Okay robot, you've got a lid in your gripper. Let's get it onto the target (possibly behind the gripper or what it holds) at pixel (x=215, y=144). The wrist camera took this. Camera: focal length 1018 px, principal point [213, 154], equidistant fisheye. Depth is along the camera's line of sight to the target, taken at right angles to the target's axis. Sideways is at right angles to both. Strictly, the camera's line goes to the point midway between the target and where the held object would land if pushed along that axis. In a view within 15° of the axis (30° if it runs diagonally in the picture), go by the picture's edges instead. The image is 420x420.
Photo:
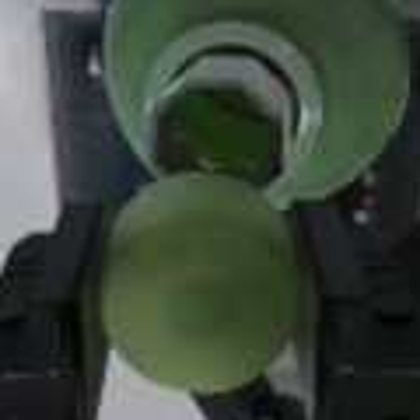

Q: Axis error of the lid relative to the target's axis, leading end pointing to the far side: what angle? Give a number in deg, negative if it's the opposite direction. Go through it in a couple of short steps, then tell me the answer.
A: Leading end at [200, 260]
10 mm back along its center line: [200, 286]
If it were straight, that would be at [188, 289]
The difference has a component of 6.6 px to the near side
At about 5.91 px/mm, that's 6.6 / 5.91 = 1.1 mm
Its tail end leans asin(1.1 / 10) = 6° that way, so its leading end points to the far side
=> 6
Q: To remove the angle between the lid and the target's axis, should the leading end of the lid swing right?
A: yes
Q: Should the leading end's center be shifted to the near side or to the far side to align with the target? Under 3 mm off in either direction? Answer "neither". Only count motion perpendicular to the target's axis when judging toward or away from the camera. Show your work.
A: Leading end at [200, 260], target at [215, 144]
Gap along the axis ≈ 14.1 mm
Pushed straight on, it lands at [215, 224]
Its miss has a component of 73.3 px to the far side
Scale that way ≈ 5.52 px/mm
Offset = 73.3 / 5.52 = 13.3 mm
=> near side
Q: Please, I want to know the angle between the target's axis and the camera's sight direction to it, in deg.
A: 21°
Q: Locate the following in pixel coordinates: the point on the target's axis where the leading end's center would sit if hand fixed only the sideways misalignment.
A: [200, 175]
